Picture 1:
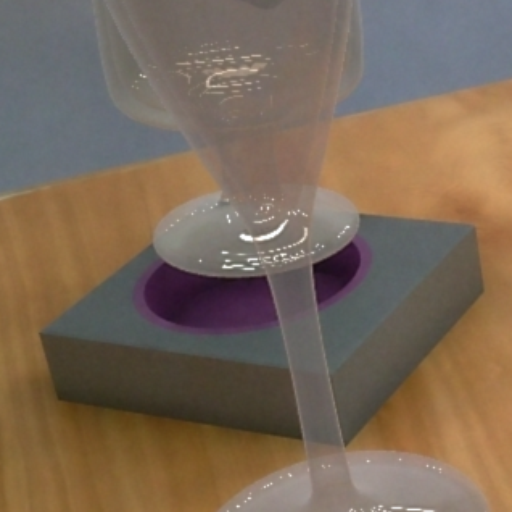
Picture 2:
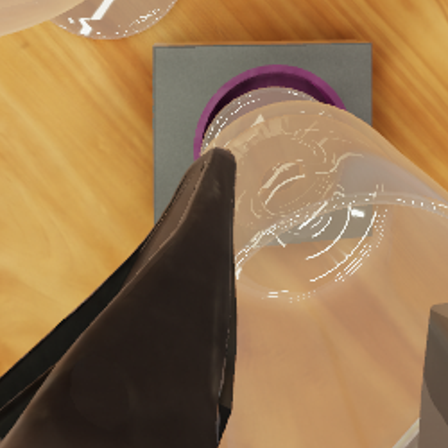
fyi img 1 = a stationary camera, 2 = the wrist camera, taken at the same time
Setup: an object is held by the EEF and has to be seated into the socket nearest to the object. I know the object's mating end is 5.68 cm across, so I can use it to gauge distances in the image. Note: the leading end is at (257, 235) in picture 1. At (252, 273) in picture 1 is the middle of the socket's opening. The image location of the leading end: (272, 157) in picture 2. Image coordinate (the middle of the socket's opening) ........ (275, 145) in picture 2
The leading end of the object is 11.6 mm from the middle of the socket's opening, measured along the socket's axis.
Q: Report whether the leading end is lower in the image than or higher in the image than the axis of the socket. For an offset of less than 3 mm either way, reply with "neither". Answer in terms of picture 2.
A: neither

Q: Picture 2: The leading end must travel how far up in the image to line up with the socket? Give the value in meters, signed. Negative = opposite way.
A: 0.001

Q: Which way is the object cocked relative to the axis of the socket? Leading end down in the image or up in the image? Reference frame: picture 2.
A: up

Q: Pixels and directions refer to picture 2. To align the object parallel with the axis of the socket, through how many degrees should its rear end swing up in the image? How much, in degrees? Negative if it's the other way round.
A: 4

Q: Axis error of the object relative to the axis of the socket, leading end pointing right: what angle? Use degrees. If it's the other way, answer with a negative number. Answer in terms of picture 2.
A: 2

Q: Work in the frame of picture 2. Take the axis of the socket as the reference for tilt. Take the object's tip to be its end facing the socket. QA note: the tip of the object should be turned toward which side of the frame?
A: Left
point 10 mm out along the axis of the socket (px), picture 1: (246, 242)
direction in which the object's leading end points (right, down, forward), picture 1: [0.05, 0.89, 0.45]
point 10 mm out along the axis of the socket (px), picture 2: (280, 152)
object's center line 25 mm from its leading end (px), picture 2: (283, 181)
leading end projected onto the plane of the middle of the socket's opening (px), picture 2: (267, 149)
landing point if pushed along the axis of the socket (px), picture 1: (265, 272)

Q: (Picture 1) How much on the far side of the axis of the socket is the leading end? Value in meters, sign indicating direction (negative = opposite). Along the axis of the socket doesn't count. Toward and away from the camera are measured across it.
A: -0.001

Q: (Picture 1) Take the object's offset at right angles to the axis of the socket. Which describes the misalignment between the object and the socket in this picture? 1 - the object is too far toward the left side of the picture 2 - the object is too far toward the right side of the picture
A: 2

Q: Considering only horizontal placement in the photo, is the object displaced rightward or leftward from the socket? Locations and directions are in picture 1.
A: It's displaced rightward.
